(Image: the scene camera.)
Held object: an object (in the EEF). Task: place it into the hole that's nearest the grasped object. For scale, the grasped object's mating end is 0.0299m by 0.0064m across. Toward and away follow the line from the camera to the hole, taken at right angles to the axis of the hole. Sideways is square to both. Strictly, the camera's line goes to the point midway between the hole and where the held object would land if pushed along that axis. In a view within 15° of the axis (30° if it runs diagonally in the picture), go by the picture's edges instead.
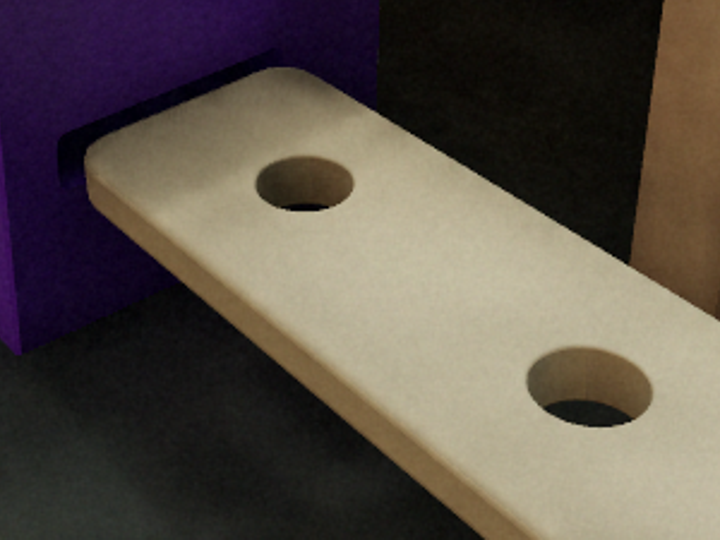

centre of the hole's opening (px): [174, 117]
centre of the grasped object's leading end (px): [179, 122]
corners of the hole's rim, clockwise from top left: [55, 136], [284, 44], [283, 98], [60, 193]
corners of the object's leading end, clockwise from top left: [76, 141], [272, 57], [275, 105], [82, 190]
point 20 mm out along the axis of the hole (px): [287, 204]
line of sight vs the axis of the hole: 47°
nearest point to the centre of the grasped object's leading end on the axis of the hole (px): [179, 120]
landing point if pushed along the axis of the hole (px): [174, 118]
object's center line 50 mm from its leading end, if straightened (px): [506, 378]

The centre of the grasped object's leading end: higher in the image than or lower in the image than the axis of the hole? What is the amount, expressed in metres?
lower, 0.0002 m

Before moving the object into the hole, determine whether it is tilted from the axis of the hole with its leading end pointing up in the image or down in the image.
down

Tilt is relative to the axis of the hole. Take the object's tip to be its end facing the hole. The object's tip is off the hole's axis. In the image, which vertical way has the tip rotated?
Down

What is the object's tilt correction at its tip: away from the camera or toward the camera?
The tip needs 2° toward the camera.

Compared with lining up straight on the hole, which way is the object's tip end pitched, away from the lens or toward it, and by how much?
Away from the lens, 2°
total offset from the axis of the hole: 0.0003 m
